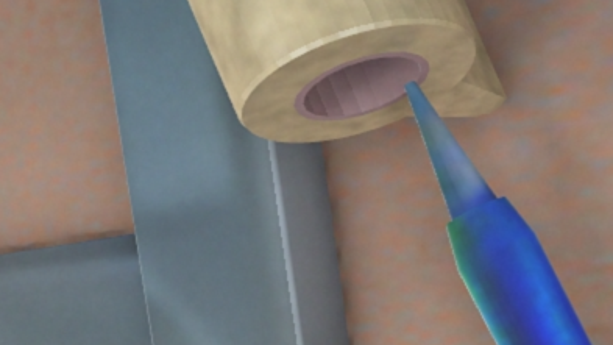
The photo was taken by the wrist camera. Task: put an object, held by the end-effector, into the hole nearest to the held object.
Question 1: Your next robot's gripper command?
Swing the object's back end 4.3° to the left and 7.1° nearer to the camera, pivoting on its leading end. Shift the object 5.6 mm to the left. Then push it straight in.
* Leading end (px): [409, 83]
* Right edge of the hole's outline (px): [421, 67]
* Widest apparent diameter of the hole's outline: 122 px
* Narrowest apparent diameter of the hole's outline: 48 px
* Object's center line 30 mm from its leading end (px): [515, 288]
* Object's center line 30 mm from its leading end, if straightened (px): [499, 292]
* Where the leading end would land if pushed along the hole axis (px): [406, 77]
